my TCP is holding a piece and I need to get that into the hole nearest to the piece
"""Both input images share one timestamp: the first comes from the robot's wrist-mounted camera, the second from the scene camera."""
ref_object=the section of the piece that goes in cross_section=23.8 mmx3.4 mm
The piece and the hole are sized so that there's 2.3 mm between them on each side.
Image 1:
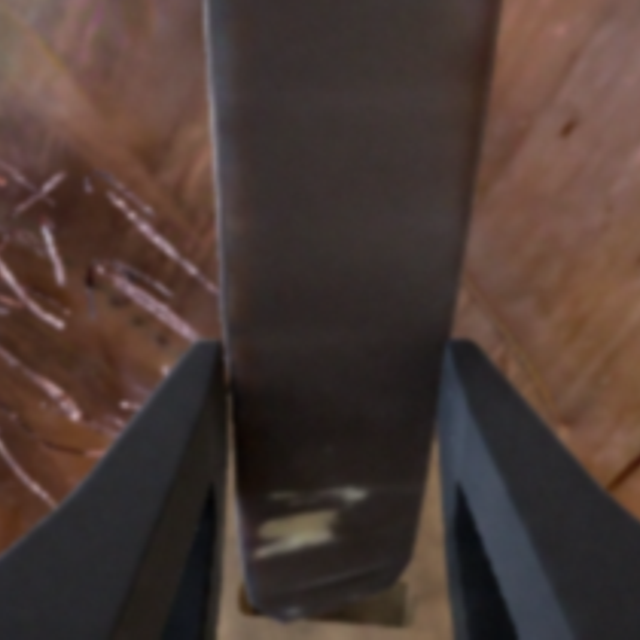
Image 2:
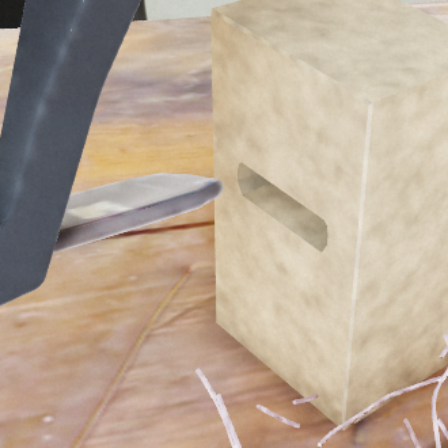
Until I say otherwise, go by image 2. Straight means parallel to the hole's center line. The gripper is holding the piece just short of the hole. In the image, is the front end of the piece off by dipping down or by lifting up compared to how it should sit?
down
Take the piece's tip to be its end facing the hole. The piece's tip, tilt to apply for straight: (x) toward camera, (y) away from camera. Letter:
x
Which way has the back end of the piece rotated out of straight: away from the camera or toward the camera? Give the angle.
Toward the camera, 4.0°
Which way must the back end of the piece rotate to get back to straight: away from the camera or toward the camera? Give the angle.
Away from the camera, 4.0°
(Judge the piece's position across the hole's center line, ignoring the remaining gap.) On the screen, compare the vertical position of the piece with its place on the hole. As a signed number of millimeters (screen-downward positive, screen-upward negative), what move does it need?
+10.0 mm
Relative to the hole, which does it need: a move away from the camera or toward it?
away
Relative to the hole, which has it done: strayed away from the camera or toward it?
toward
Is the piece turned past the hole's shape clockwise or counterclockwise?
counterclockwise
